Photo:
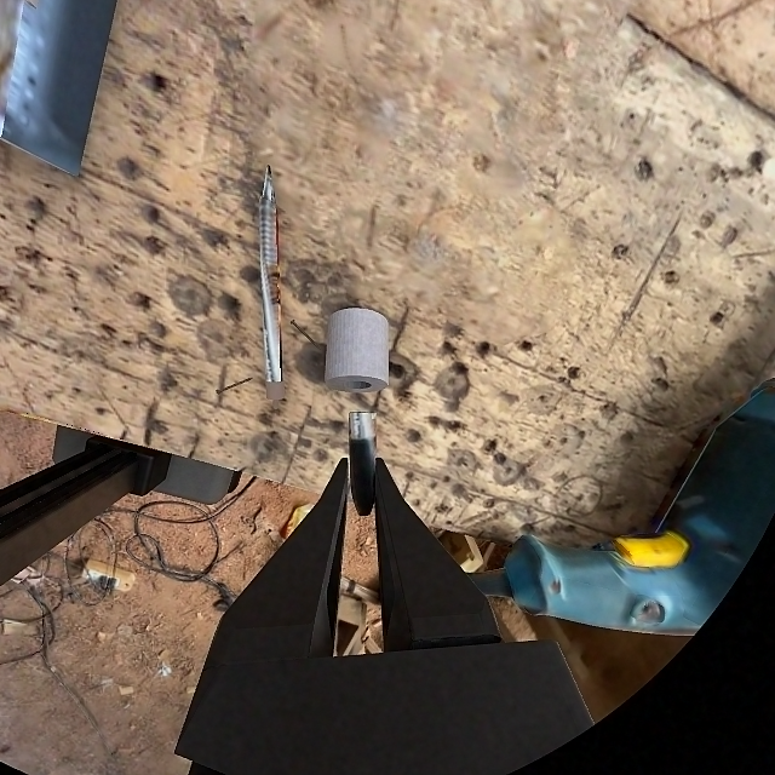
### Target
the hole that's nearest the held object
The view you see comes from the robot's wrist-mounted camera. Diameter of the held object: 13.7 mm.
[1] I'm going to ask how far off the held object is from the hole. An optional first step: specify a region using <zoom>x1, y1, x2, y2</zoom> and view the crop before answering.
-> <zoom>270, 350, 470, 550</zoom>
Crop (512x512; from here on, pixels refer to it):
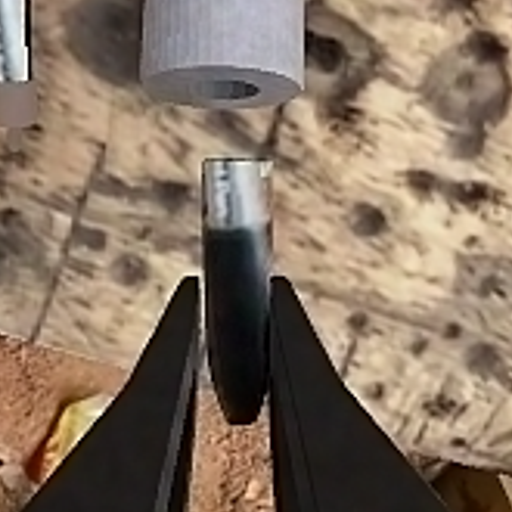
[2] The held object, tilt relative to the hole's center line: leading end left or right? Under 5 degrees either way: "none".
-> none
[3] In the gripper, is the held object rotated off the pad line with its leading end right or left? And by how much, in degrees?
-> 0.9 degrees left
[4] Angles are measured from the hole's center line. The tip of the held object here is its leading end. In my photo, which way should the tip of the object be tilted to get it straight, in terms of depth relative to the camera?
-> Away from the camera
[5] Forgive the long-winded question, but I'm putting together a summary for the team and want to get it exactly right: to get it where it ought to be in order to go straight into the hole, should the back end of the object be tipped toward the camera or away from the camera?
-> Toward
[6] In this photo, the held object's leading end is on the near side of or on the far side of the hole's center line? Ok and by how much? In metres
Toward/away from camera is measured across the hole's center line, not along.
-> Can't tell exactly from this view: probably between 0.008 m to the near side and 0.002 m to the far side. I'd look again from closer, or from another side.
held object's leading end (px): (238, 159)
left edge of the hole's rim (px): (184, 89)
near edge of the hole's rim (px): (222, 79)
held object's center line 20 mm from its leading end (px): (237, 265)
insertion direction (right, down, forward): [0.00, -0.96, 0.26]
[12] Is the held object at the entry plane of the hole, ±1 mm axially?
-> no
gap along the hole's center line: 0.015 m
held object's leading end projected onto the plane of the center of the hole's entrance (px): (239, 85)
